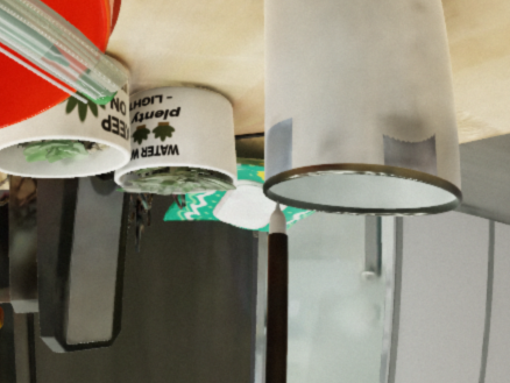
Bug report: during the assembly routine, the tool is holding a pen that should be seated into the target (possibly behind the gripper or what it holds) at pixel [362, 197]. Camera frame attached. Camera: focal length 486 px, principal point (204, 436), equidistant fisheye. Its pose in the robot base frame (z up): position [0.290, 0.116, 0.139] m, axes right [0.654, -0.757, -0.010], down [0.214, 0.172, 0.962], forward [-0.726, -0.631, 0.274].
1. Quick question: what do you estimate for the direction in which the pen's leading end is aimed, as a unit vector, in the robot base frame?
[-0.19, -0.21, -0.96]
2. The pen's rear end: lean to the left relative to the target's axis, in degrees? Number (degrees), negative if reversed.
-2
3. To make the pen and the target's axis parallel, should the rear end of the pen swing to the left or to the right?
left
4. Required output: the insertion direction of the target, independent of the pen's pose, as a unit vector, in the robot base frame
[0.00, 0.00, -1.00]
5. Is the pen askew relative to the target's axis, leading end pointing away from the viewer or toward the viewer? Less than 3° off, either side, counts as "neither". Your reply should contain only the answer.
away
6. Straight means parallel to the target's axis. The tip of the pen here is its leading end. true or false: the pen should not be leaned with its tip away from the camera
true
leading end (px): (277, 200)
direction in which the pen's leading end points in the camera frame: [0.04, -1.00, 0.01]
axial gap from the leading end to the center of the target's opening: 0.0027 m
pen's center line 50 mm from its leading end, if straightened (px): (275, 333)
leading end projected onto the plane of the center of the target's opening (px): (277, 193)
